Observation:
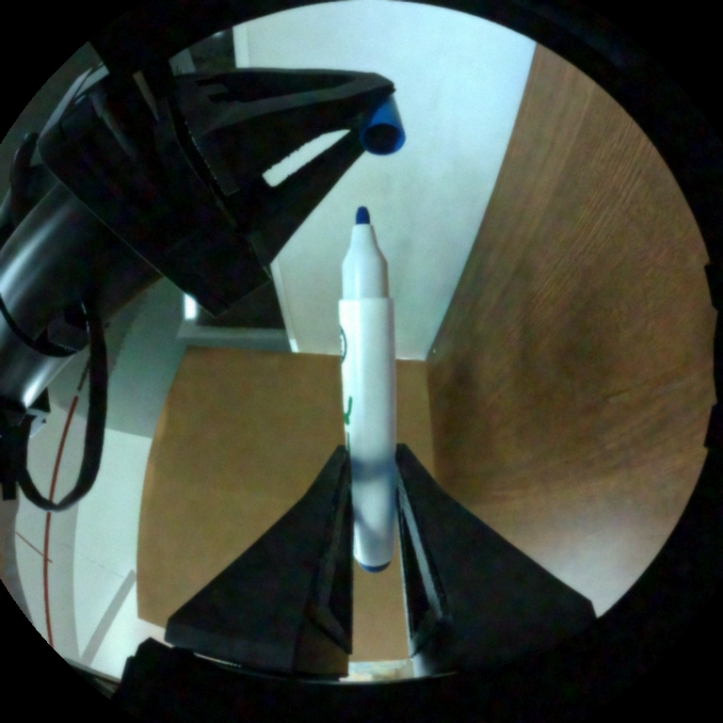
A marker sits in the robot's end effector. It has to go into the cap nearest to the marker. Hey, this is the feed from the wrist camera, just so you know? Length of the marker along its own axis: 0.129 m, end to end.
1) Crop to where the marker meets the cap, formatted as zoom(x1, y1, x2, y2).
zoom(270, 90, 510, 330)
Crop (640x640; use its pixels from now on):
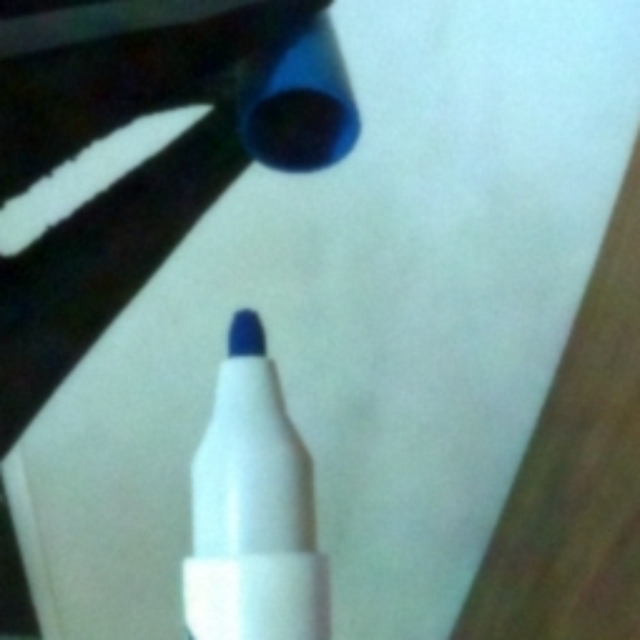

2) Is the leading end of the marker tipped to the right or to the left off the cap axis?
right

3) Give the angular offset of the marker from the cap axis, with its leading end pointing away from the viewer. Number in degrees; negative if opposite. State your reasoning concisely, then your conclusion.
If it were straight, the marker would be seen about 48° from end-on
It's seen about 70° from end-on
Its tail end leans 70 - 48 = 22° away from the viewer, so its leading end points toward the viewer
Final answer: -22

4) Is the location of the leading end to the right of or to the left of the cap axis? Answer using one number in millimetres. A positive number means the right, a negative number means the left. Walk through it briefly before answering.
Leading end at [245, 308], cap at [300, 130]
Gap along the axis ≈ 28.3 mm
Pushed straight in, it lands at [238, 157]
Its miss has a component of 64.4 px to the left
Scale that way ≈ 7.93 px/mm
Offset = 64.4 / 7.93 = 8.1 mm
Final answer: -8.1

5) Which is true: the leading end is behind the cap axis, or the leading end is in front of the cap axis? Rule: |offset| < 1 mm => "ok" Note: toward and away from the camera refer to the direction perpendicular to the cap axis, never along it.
behind

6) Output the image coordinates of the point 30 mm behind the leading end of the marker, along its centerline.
[256, 579]

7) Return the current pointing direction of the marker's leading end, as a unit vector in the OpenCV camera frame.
[-0.04, -0.98, -0.18]

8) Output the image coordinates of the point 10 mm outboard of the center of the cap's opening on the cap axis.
[306, 175]

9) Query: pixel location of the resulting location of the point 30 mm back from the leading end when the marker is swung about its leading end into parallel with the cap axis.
[256, 555]

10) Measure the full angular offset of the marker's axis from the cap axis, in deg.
22°
